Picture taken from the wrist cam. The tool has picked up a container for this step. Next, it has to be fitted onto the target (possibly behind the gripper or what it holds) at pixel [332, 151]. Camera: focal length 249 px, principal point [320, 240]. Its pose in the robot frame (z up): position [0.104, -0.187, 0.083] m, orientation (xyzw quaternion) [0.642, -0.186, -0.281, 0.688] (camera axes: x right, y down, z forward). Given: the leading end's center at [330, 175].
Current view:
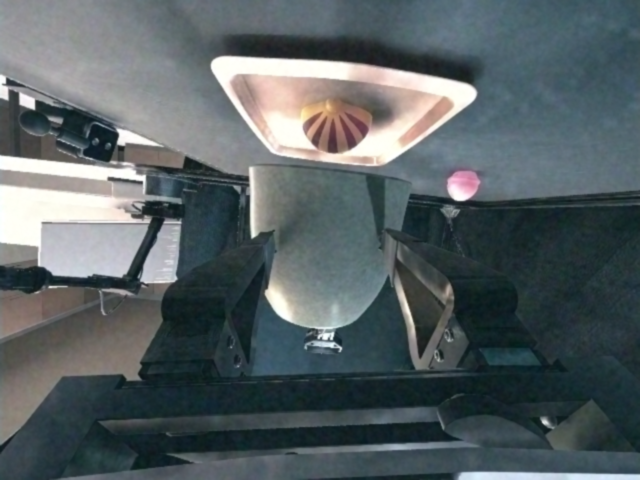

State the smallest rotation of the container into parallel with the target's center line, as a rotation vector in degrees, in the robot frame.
[-4, 2, 0]

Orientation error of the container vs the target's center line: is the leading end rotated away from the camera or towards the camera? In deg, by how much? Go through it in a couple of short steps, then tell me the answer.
If it were straight, the container would be seen about 81° from end-on
It's seen about 86° from end-on
Its rear end leans 86 - 81 = 5° away from the camera, so its leading end points towards the camera
Answer: towards, 5°

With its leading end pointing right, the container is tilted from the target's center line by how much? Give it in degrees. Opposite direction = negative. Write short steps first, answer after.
Leading end at [330, 175]
50 mm back along its center line: [323, 237]
If it were straight, that would be at [323, 238]
The difference has a component of 0.4 px right
At about 1.22 px/mm, that's 0.4 / 1.22 = 0.3 mm
Its rear end leans asin(0.3 / 50) = 0° that way
Answer: 0

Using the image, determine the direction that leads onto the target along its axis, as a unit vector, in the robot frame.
[0.00, 0.00, -1.00]

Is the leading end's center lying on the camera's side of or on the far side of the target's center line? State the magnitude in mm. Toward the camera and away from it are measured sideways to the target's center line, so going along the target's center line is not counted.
Hard to tell from this view: probably between 15.0 mm to the camera's side and 1.0 mm to the camera's side. A closer look or another angle would help.
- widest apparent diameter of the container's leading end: 164 px
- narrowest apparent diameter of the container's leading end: 14 px
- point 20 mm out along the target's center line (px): [329, 176]
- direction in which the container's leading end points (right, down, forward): [0.10, -0.98, -0.18]
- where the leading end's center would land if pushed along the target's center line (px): [333, 149]
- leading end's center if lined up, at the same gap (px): [329, 177]
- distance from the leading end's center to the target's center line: 8.4 mm
